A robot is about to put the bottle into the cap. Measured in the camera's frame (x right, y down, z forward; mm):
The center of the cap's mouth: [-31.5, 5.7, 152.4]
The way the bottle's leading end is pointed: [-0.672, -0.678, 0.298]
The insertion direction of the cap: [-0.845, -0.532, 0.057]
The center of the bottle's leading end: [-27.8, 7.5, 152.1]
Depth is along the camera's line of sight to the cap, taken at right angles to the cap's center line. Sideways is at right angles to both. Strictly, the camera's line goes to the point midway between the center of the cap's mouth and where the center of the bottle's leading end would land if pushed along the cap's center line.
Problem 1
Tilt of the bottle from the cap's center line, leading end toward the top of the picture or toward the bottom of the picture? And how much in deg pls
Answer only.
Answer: 14° up
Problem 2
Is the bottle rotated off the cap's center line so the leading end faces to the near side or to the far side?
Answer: far side
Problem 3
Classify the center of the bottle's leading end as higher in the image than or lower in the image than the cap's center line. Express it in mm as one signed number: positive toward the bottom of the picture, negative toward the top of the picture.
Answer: -0.4
